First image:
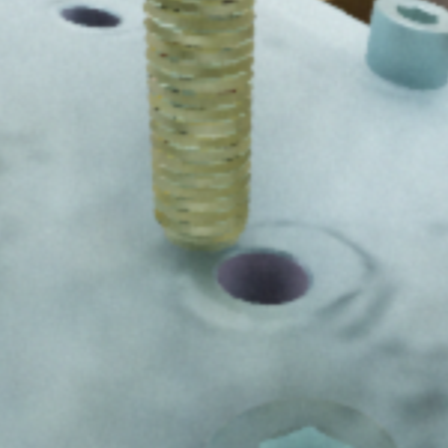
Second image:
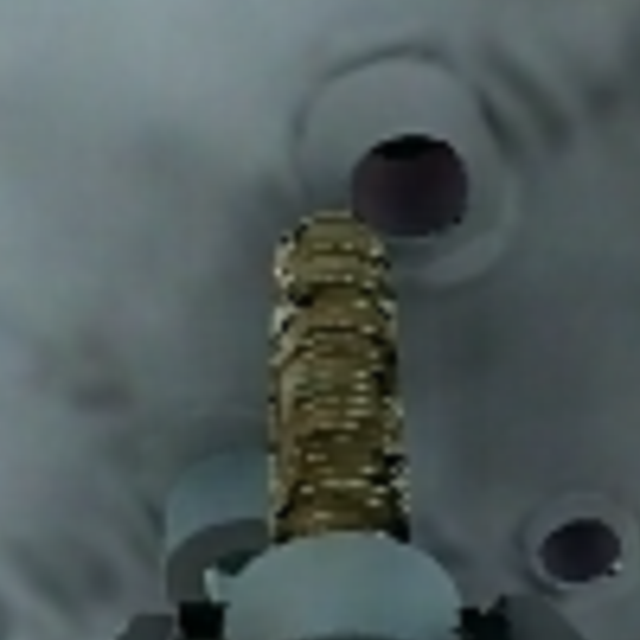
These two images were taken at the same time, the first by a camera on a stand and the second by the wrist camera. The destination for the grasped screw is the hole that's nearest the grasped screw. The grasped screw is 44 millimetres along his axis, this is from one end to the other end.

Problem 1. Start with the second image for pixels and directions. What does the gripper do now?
Move the grasped screw 5.5 mm to the right and 3.1 mm toward the viewer. Then guide it straight in.
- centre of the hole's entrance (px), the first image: [264, 275]
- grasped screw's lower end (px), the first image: [205, 234]
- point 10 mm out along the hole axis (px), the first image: [273, 185]
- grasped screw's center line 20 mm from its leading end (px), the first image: [203, 27]
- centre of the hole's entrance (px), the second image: [410, 190]
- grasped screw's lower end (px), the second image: [334, 248]
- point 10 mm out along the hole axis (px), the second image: [420, 266]
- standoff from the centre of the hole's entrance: 1.6 mm
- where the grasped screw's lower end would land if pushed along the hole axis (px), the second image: [333, 236]
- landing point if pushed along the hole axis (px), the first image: [204, 248]
